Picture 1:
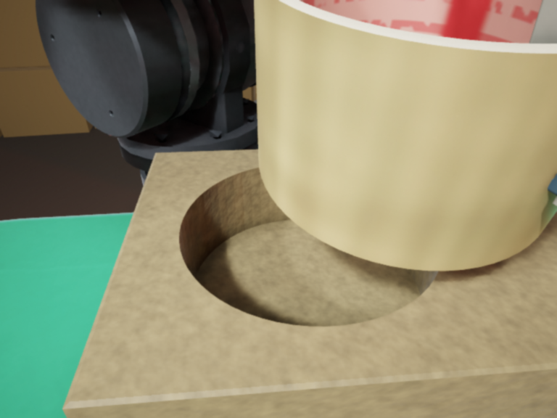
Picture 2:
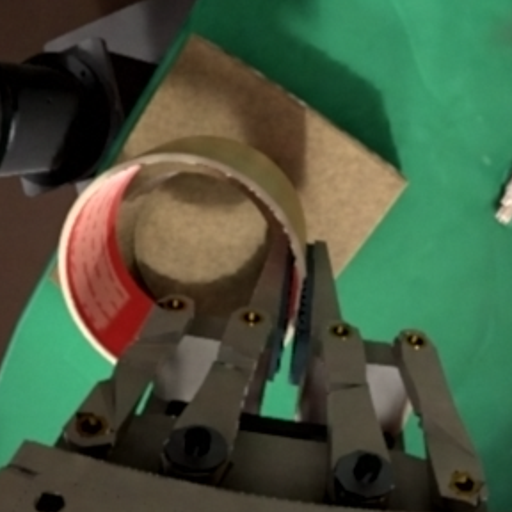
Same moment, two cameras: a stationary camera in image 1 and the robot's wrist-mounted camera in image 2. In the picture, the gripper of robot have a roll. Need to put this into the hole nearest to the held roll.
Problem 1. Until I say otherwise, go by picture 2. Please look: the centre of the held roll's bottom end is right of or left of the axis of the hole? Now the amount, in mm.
16.5 mm right
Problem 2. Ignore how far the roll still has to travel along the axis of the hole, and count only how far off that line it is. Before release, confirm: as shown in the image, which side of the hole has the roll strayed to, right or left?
Right
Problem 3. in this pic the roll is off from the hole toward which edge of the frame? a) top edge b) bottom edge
a
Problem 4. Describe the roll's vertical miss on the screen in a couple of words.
Too far up
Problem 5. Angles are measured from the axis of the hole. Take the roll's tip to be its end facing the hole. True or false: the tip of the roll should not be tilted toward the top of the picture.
True
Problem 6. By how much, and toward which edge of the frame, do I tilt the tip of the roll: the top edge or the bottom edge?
6° toward the bottom edge
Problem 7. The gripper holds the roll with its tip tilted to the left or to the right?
The tip is tilted to the left.
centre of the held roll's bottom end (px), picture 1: [397, 159]
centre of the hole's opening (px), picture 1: [308, 223]
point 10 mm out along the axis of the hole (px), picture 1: [310, 197]
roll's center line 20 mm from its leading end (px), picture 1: [414, 97]
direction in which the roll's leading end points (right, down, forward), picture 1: [-0.01, 0.72, 0.70]
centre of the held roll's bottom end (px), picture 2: [205, 236]
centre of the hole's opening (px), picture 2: [187, 262]
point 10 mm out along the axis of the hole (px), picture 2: [179, 267]
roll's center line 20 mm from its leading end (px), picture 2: [194, 252]
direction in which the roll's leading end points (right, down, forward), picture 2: [0.25, -0.22, 0.94]
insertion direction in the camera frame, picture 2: [0.38, -0.12, 0.92]
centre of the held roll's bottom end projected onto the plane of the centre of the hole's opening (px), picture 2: [222, 225]
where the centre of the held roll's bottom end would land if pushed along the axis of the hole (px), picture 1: [384, 225]
